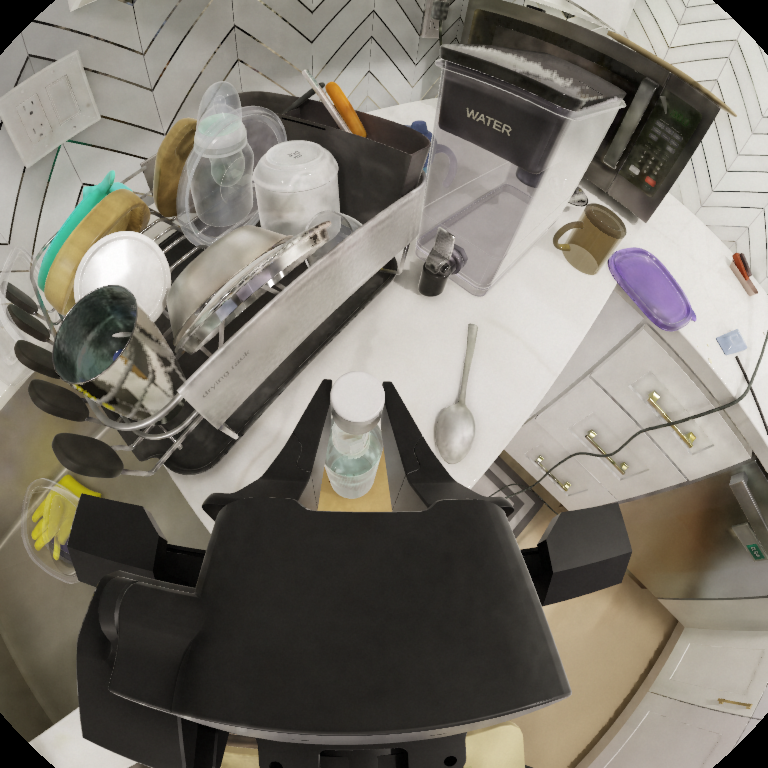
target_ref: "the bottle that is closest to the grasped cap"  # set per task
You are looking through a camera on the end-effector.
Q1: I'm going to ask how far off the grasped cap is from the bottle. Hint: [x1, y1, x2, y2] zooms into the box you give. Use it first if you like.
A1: [320, 380, 420, 480]
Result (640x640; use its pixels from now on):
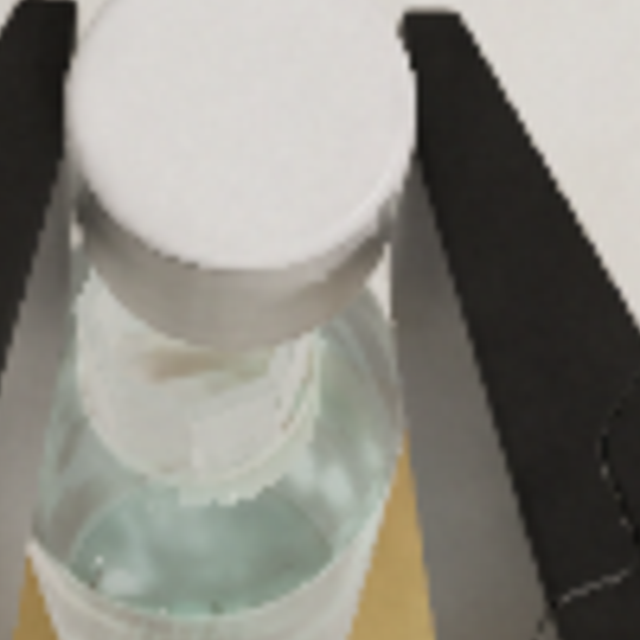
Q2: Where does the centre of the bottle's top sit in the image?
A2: [193, 308]
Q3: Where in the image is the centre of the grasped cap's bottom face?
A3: [234, 197]
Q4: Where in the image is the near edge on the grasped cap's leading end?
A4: [235, 352]
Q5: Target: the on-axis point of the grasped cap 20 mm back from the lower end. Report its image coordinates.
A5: [241, 103]
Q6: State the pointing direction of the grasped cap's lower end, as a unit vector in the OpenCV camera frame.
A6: [-0.09, 0.37, 0.92]
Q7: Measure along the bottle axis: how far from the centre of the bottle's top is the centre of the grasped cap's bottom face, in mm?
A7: 10 mm
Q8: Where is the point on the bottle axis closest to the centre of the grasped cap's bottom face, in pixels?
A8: [192, 263]
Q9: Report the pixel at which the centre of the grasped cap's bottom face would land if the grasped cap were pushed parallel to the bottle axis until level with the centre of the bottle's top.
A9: [233, 245]
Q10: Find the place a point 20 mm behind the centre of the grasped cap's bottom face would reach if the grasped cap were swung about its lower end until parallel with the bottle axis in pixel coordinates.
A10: [237, 85]
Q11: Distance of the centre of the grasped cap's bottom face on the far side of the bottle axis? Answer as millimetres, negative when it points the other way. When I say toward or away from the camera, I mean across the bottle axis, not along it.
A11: 5
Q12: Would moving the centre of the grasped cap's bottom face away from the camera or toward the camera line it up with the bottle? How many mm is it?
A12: Toward, 5 mm
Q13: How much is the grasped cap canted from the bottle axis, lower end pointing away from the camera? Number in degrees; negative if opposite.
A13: 3.6
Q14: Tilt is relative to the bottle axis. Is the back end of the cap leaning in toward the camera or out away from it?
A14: toward
